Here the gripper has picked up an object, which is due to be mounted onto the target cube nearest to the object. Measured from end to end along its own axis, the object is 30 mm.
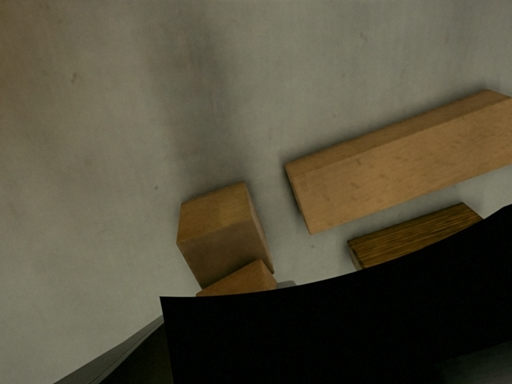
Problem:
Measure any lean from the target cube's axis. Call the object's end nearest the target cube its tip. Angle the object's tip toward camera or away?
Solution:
toward

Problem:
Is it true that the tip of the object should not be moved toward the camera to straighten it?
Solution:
No

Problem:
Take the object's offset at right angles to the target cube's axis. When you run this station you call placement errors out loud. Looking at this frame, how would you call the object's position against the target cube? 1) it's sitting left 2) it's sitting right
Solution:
2

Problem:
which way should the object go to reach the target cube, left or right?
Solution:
left

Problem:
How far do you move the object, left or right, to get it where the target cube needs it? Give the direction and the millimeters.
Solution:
5.7 mm left

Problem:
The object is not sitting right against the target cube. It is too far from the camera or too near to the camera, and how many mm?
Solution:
Too far from the camera, by 19.1 mm.

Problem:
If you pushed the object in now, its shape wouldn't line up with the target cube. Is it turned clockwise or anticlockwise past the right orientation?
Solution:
It's turned anticlockwise past it.

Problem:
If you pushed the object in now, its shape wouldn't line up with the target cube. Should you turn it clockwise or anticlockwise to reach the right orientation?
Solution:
Turn it clockwise.

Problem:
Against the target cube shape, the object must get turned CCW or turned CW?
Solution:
CW
